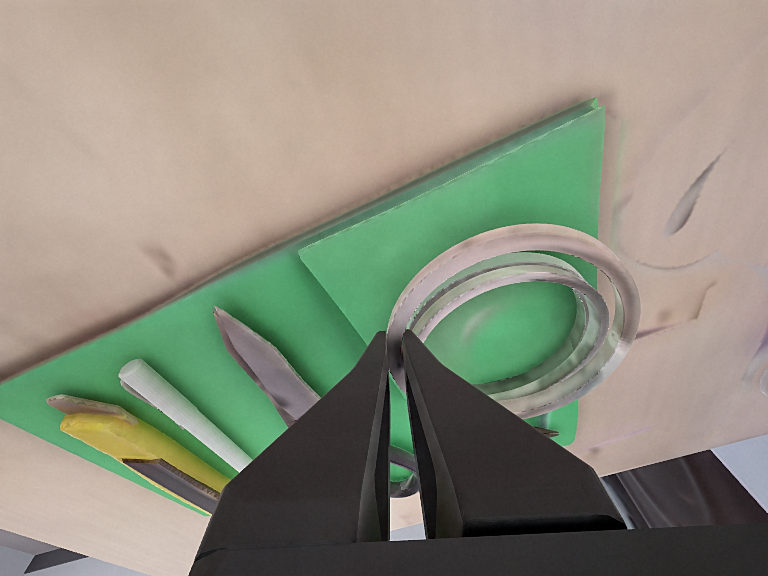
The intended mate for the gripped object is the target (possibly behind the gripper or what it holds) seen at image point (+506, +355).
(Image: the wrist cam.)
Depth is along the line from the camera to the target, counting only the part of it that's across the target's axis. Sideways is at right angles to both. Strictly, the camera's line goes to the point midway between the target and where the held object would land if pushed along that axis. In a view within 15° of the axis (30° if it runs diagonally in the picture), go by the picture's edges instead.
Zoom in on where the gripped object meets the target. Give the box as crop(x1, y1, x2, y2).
crop(320, 90, 740, 510)
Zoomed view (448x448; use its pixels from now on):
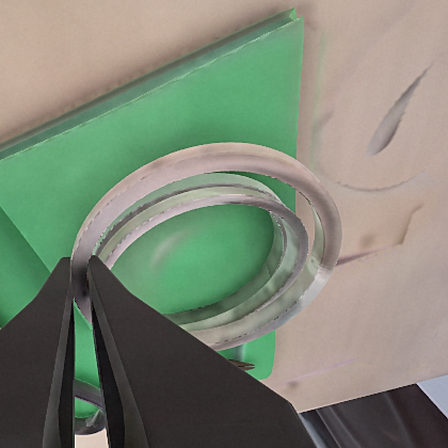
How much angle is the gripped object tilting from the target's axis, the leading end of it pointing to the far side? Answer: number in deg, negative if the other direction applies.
3
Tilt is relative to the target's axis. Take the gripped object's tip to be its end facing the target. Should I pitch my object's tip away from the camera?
No.
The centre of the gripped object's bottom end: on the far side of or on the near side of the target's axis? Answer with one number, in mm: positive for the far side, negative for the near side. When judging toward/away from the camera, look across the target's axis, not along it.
-23
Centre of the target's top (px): (198,283)
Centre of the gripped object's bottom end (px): (198,262)
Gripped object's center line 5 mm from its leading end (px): (204,273)
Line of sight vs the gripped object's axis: 47°
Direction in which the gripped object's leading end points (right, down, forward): [-0.04, -0.55, 0.83]
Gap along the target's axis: 9 mm
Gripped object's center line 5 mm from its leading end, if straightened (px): (204,273)
